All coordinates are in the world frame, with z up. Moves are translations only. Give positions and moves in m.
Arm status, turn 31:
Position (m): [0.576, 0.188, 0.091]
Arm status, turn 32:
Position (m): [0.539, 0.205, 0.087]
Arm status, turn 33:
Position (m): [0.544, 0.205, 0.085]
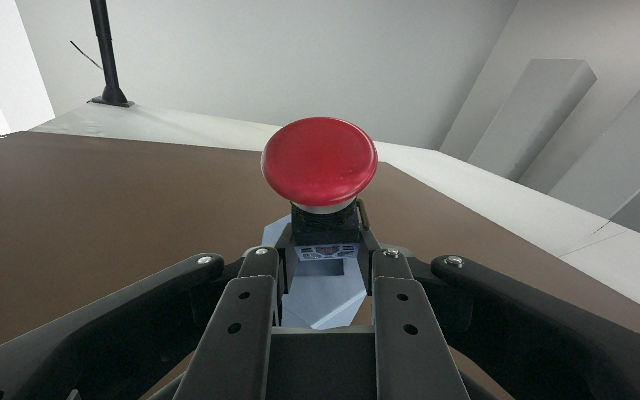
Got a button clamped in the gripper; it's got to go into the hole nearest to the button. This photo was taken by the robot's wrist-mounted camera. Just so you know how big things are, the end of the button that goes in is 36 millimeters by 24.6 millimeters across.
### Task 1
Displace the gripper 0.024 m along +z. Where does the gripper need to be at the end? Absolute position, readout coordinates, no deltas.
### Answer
[0.544, 0.205, 0.109]
